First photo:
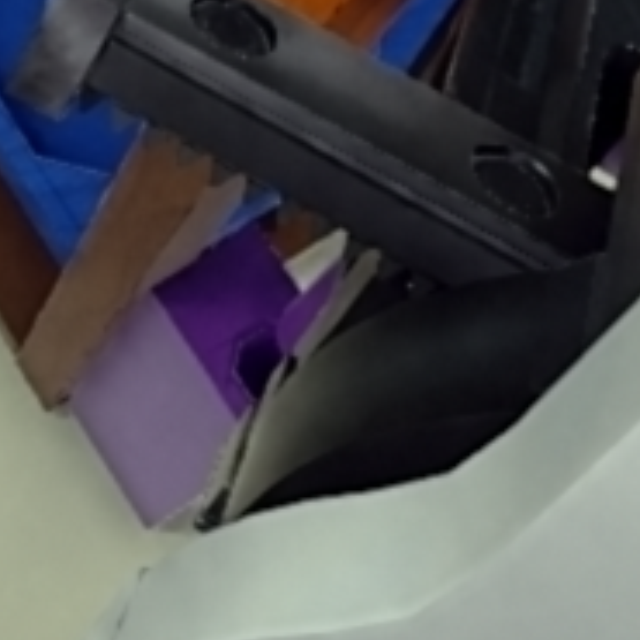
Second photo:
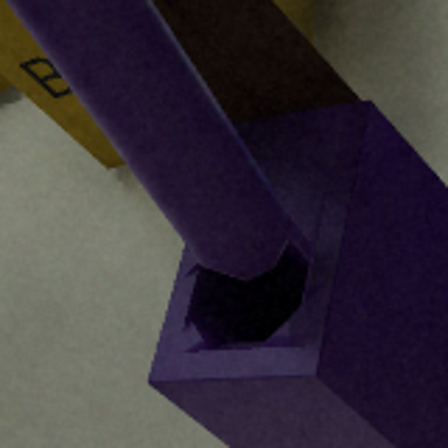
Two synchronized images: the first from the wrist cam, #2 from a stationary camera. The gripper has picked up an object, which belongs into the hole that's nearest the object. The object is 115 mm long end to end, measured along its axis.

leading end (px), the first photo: (300, 342)

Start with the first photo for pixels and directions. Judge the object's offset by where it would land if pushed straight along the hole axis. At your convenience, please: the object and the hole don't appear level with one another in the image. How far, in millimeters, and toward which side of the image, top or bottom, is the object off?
Toward the top, 2.4 mm

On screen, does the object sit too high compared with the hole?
Yes
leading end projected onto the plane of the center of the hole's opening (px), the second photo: (279, 273)
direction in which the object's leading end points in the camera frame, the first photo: [-0.23, 0.46, 0.86]
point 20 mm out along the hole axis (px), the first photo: (312, 335)
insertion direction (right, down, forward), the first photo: [-0.13, 0.35, 0.93]

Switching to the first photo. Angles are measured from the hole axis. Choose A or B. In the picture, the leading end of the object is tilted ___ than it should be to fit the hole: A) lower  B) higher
A
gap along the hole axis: 4.8 mm

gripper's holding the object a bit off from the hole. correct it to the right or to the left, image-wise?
to the left
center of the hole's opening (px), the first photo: (276, 364)
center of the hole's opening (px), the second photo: (250, 282)
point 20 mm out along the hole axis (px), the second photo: (130, 174)
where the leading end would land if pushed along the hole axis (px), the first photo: (291, 349)
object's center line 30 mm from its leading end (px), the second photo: (113, 46)
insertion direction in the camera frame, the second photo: [0.56, 0.64, 0.52]
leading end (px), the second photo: (253, 248)
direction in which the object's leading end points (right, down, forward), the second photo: [0.41, 0.71, 0.57]
